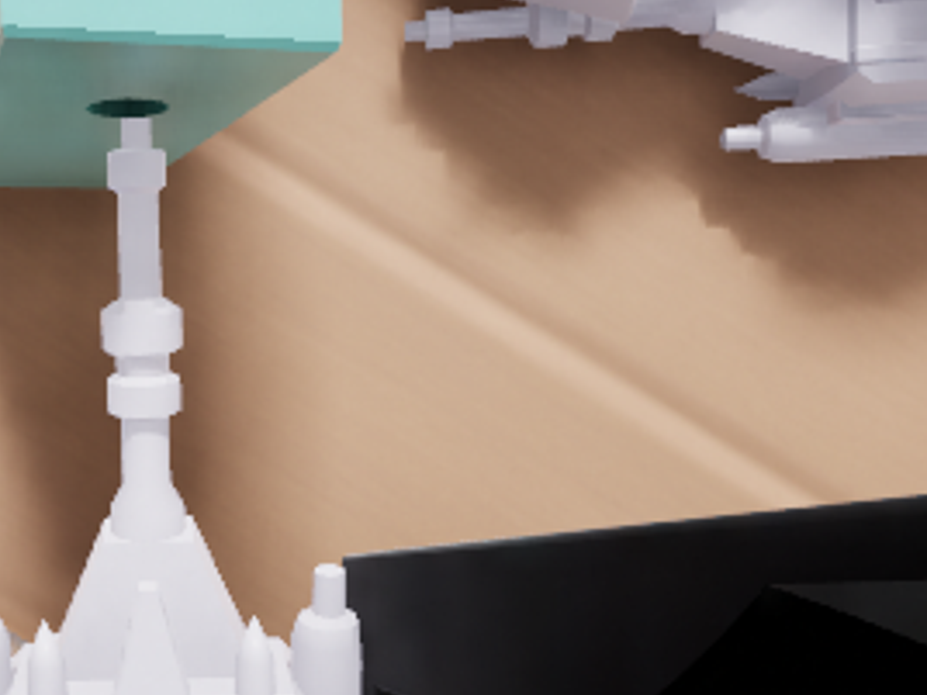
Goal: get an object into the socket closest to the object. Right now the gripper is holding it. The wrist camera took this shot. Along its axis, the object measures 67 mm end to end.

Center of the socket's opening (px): x=127, y=108
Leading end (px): x=135, y=118
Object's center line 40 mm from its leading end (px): x=150, y=614
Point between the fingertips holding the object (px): x=152, y=635
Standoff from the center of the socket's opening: 2 mm
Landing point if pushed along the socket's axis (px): x=134, y=90
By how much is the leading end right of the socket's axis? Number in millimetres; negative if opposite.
+1
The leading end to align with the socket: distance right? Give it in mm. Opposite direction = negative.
-1
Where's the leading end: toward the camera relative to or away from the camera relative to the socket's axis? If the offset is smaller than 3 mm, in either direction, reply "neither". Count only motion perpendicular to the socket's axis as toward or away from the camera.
Toward
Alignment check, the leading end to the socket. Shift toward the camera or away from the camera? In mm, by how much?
Away, 6 mm
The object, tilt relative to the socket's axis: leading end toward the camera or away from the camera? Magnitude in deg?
Toward, 10.6°
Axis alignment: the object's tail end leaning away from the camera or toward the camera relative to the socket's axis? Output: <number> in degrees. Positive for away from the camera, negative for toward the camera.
+10.6
